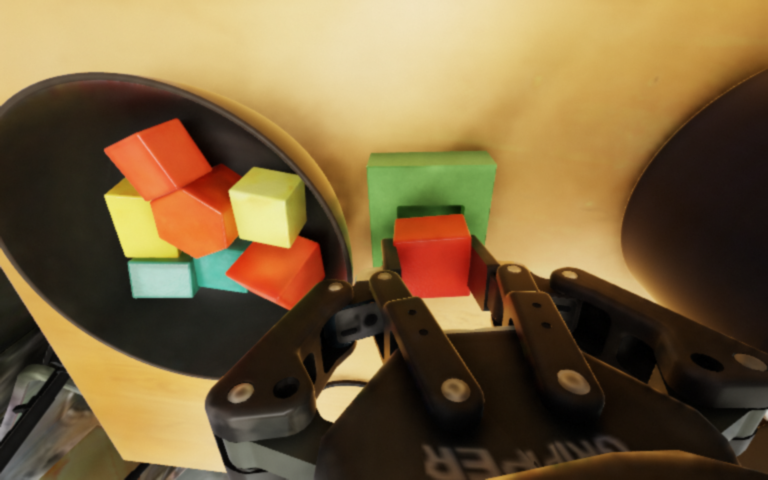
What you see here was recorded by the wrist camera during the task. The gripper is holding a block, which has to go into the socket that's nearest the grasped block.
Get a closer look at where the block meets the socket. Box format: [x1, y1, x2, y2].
[390, 170, 540, 320]
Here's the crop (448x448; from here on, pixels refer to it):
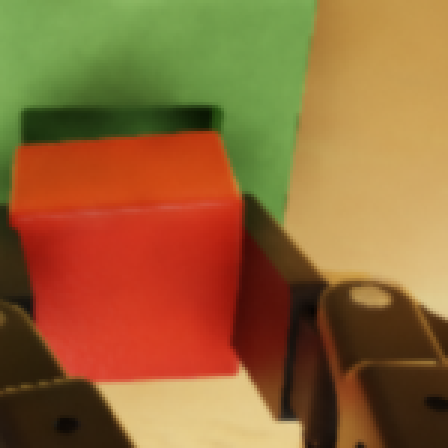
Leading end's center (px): [120, 222]
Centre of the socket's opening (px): [117, 191]
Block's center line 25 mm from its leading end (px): [129, 299]
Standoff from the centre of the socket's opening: 8.6 mm
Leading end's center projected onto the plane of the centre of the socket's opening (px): [117, 198]

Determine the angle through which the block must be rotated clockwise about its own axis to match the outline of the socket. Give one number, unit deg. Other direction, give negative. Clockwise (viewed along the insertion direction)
+5

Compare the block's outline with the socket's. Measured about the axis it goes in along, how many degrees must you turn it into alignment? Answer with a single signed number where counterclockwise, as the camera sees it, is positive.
-5 degrees

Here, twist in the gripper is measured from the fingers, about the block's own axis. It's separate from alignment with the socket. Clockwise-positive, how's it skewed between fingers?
-6°

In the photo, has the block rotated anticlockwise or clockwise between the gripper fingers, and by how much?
It has rotated 6° anticlockwise between the fingers.

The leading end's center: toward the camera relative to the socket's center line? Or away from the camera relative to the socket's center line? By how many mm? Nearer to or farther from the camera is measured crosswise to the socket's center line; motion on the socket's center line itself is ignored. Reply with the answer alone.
Away, 1.5 mm

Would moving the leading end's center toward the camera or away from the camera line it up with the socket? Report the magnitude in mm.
Toward, 1.5 mm

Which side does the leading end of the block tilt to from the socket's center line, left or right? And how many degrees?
0°

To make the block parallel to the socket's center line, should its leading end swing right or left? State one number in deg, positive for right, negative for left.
0
